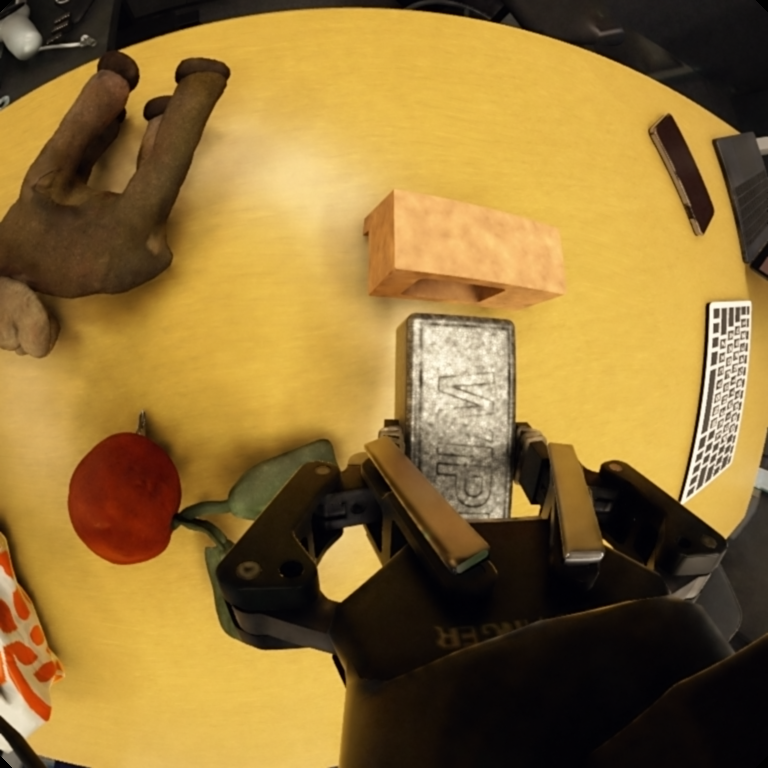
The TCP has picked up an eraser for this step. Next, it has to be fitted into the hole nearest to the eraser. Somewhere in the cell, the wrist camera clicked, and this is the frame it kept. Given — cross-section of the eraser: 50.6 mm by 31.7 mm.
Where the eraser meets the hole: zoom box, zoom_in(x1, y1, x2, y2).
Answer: zoom_in(280, 170, 710, 600)
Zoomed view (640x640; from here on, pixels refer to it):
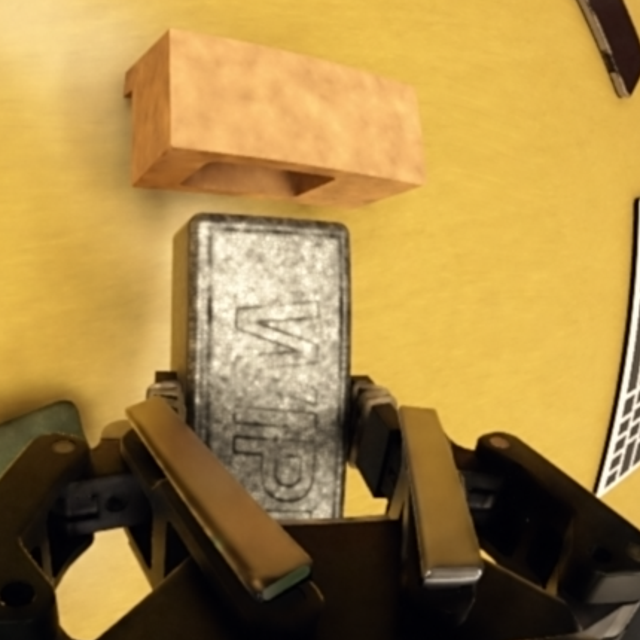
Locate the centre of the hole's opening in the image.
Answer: (257, 180)
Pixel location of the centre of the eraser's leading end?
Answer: (258, 224)
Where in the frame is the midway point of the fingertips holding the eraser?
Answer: (257, 398)
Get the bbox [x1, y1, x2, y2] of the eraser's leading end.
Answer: [174, 208, 349, 237]
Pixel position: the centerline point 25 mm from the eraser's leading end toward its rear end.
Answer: (259, 304)
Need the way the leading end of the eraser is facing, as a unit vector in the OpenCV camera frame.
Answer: [0.01, -1.00, 0.04]
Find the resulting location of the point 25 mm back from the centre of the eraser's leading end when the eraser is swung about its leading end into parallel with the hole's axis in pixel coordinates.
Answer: (260, 304)
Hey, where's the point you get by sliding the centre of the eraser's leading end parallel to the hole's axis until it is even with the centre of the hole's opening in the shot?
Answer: (255, 152)
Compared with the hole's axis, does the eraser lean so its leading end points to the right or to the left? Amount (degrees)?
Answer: Right, 0.6°
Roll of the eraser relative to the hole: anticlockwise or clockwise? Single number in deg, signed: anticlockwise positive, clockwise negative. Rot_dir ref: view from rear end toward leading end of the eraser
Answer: +8.0
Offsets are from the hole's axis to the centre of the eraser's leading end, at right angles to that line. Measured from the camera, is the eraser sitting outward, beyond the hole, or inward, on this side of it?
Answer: Inward
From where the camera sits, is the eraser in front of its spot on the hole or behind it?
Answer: in front
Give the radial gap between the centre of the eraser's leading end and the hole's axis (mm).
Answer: 32.7 mm
